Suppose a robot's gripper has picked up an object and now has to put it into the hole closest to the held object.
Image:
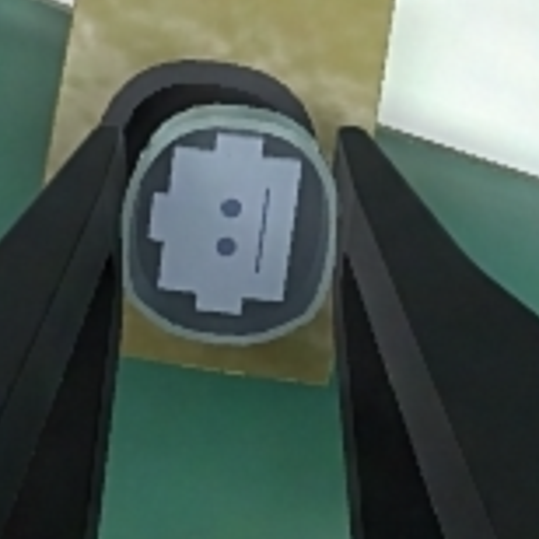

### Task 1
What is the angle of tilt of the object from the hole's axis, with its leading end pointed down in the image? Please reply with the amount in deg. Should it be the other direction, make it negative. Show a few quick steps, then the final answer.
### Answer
Leading end at (229, 213)
10 mm back along its center line: (228, 236)
If it were straight, that would be at (230, 226)
The difference has a component of 9.8 px down in the image
At about 8.17 px/mm, that's 9.8 / 8.17 = 1.2 mm
Its rear end leans asin(1.2 / 10) = 7° that way, so its leading end points up in the image
Answer: -7

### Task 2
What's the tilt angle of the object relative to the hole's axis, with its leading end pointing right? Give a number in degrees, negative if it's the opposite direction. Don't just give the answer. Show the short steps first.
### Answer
Leading end at (229, 213)
10 mm back along its center line: (228, 236)
If it were straight, that would be at (230, 226)
The difference has a component of 1.6 px left
At about 8.53 px/mm, that's 1.6 / 8.53 = 0.2 mm
Its rear end leans asin(0.2 / 10) = 1° that way, so its leading end points right
Answer: +1
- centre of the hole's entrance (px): (202, 188)
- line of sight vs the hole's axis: 8 deg
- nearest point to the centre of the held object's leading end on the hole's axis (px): (199, 213)
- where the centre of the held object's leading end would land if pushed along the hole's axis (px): (227, 188)
